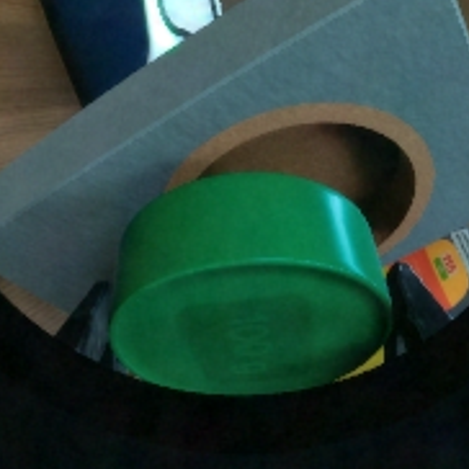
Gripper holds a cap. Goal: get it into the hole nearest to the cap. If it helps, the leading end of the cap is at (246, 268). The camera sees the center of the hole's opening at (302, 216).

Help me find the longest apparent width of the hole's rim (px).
240
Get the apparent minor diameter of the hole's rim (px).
151
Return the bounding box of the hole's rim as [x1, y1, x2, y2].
[180, 122, 415, 282]
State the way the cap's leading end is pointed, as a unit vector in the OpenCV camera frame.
[-0.06, -0.58, 0.81]
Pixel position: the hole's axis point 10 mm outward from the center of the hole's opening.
(309, 244)
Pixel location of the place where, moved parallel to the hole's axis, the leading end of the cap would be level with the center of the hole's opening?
(240, 225)
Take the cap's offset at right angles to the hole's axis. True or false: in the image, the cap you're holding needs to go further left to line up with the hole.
False
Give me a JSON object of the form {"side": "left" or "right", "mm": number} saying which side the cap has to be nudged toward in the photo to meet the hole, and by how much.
{"side": "right", "mm": 17.6}
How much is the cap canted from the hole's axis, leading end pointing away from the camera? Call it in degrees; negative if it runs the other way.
5
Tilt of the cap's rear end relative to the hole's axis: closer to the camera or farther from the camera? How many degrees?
5° closer
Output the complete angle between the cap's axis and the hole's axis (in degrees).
6
